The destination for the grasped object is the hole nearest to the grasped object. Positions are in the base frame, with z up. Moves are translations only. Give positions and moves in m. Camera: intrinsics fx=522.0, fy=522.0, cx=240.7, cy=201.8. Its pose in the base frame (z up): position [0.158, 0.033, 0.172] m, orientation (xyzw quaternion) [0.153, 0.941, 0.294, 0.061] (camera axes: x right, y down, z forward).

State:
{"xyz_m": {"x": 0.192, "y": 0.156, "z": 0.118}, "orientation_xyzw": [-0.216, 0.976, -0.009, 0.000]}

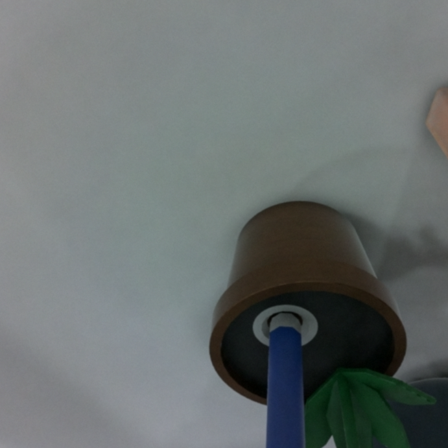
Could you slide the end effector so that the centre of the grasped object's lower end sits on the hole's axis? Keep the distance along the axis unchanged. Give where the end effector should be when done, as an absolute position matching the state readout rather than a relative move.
{"x": 0.193, "y": 0.160, "z": 0.118}
